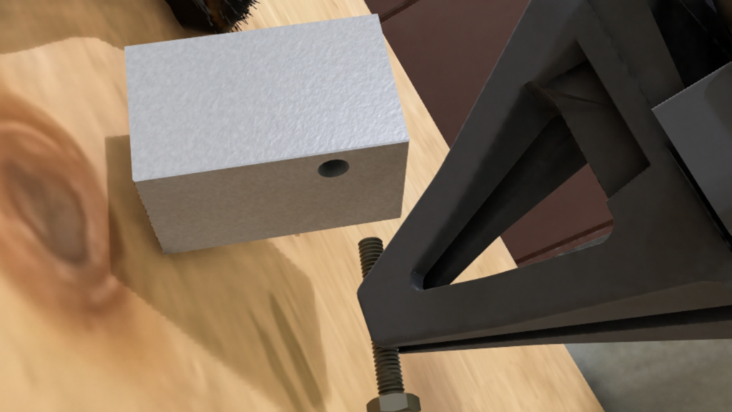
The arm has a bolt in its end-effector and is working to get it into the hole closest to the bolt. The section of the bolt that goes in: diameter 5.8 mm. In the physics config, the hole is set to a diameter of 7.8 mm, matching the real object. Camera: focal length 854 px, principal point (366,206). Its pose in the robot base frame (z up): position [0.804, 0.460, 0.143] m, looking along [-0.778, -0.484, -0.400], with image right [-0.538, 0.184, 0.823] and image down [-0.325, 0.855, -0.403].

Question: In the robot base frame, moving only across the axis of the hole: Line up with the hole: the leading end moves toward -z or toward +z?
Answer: -z

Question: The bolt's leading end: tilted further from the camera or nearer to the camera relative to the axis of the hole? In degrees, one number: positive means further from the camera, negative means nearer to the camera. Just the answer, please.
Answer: -3

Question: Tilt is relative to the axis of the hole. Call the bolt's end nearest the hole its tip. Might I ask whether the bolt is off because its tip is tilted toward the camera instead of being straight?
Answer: Yes

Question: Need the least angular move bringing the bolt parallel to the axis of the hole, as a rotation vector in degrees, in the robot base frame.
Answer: [4, 0, -1]

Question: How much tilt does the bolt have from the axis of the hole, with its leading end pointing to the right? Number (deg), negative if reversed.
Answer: 4

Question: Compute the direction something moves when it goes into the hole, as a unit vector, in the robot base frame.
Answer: [0.00, -1.00, 0.00]

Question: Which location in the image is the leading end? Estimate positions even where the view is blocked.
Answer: (369,241)

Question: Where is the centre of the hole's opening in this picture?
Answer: (333,168)

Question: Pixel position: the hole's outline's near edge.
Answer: (331,159)

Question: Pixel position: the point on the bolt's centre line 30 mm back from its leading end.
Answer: (387,366)

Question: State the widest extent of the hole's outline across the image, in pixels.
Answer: 33 px

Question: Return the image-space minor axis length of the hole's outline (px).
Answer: 17 px

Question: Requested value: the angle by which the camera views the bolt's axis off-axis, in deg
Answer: 66 deg

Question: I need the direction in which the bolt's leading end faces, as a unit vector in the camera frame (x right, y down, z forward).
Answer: [-0.13, -0.89, 0.44]

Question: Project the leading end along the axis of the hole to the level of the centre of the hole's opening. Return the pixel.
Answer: (353,164)

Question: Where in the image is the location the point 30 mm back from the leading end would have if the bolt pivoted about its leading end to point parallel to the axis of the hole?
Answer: (395,363)
